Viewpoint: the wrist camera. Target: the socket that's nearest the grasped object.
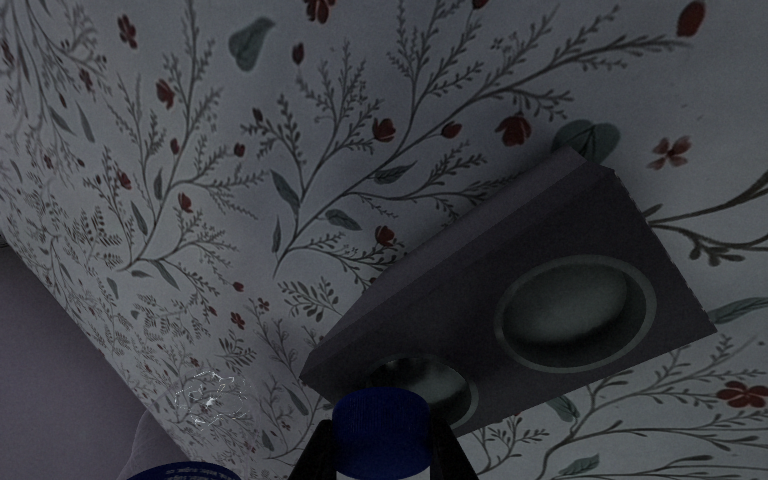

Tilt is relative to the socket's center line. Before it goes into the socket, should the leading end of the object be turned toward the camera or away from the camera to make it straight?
away

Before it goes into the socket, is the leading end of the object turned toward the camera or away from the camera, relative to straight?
toward

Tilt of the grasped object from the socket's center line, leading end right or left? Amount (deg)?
8.2° left

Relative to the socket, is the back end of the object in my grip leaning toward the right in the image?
Yes

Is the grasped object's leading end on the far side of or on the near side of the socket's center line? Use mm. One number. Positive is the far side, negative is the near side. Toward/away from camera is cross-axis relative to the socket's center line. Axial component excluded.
0.5

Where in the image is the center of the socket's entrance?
[417, 396]

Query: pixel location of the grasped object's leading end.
[381, 414]

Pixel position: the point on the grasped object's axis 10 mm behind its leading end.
[382, 451]

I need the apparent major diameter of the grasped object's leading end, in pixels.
98

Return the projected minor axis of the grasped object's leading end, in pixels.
51

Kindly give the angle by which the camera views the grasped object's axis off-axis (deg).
63.2

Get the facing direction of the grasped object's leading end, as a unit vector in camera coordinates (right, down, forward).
[-0.03, -0.53, 0.85]

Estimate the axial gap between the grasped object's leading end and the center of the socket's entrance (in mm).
7.1

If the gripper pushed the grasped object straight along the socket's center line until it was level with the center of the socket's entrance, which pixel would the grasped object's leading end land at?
[384, 393]

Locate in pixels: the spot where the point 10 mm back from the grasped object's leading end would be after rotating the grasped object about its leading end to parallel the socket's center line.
[376, 449]
